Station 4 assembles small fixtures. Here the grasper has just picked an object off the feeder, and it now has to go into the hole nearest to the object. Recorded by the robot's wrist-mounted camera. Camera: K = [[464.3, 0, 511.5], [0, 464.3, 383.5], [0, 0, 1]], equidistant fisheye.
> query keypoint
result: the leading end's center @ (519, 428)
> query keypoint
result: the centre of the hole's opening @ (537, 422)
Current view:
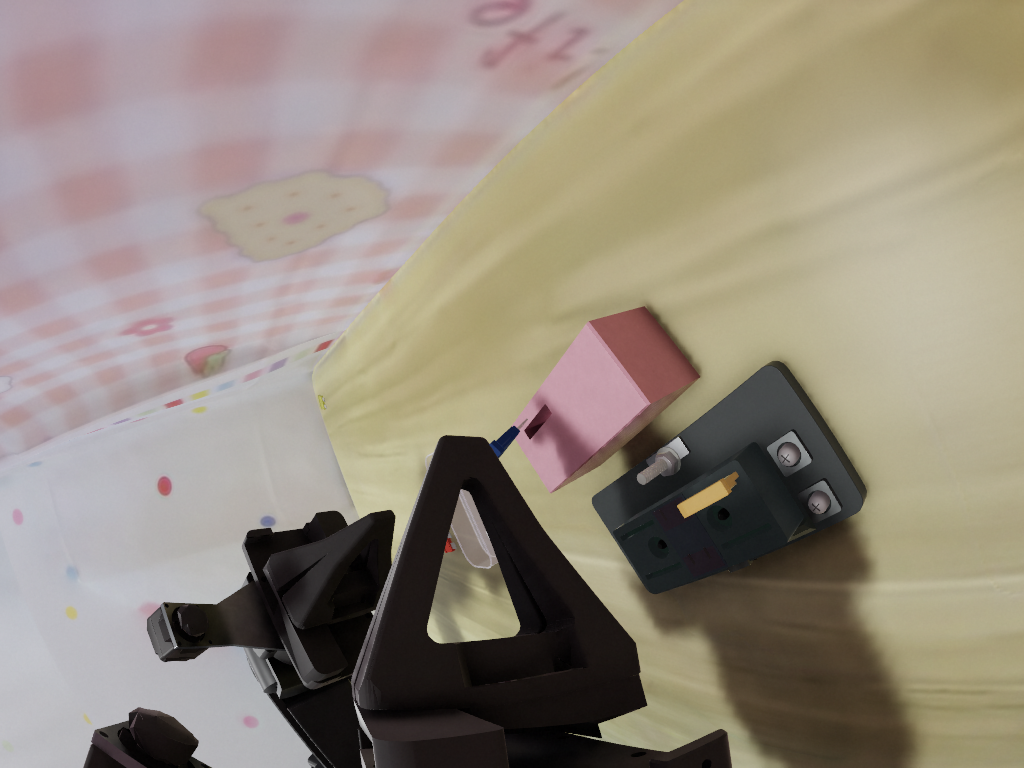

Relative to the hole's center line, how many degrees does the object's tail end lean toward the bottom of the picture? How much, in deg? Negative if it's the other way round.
17

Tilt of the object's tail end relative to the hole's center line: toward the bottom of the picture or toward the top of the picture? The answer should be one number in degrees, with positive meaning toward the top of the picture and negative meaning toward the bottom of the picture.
-17

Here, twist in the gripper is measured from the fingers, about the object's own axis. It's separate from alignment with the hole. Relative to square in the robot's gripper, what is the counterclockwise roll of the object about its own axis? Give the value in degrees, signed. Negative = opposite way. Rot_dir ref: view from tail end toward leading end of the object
1

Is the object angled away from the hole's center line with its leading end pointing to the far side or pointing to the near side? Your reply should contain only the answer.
Far side

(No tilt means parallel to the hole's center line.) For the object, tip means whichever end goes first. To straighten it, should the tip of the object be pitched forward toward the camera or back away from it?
The tip should be pitched forward toward the camera.
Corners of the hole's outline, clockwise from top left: (545, 403), (552, 413), (530, 439), (523, 430)
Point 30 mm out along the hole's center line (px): (465, 453)
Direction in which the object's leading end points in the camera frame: [0.59, -0.50, 0.63]
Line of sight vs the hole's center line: 54 degrees
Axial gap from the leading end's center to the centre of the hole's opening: 8.1 mm
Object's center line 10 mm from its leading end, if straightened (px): (495, 438)
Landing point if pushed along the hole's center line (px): (537, 421)
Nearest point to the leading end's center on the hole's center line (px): (519, 430)
